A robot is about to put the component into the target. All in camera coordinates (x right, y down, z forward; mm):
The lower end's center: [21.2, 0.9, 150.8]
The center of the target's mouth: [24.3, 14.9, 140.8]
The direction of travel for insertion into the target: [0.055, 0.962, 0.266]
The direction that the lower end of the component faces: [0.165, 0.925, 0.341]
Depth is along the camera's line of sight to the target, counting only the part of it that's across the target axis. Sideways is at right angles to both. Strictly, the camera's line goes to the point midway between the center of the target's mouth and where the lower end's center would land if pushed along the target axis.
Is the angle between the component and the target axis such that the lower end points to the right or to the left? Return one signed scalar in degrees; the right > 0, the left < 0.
5.6
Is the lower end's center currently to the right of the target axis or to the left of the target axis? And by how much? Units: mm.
4.5 mm left
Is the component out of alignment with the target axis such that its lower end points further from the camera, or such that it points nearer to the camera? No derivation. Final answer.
further
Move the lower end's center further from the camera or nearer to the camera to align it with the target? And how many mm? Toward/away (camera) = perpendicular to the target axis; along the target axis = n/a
12.9 mm nearer
